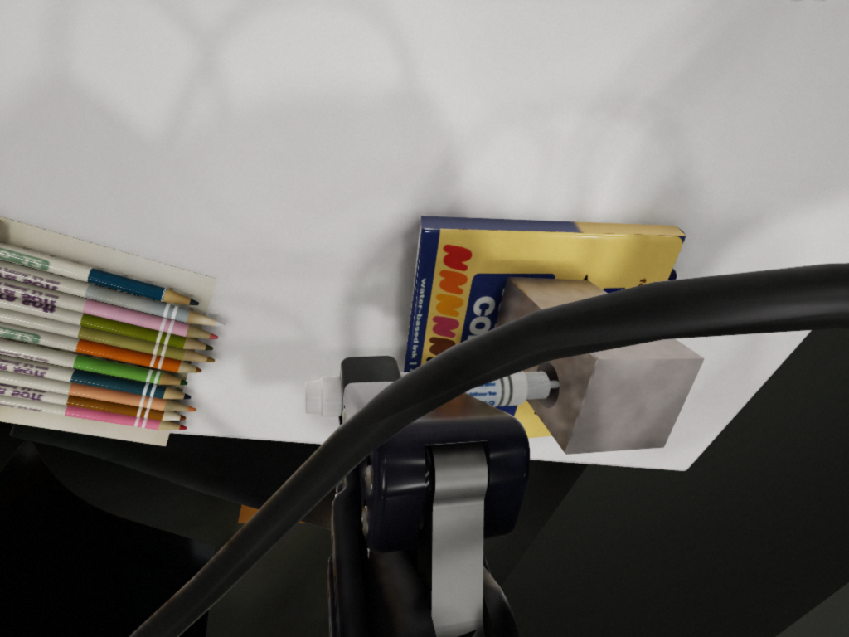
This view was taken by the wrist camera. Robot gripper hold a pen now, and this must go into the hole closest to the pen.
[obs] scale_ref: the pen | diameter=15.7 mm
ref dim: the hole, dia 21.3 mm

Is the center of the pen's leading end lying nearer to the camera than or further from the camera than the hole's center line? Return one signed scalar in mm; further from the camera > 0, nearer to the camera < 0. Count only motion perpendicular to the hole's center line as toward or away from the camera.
-13.1
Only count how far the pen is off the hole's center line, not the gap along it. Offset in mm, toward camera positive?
13.1 mm
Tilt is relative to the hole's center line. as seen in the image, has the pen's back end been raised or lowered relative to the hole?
it's been lowered.
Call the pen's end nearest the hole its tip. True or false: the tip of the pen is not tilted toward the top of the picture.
False
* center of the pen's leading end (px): [558, 384]
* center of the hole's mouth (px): [546, 384]
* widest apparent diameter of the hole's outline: 46 px
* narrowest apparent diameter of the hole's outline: 24 px
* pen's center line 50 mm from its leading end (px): [451, 389]
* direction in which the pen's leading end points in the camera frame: [0.96, -0.01, 0.28]
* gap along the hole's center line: 1.6 mm
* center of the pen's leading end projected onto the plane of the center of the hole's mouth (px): [562, 384]
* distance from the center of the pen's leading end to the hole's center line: 13.1 mm
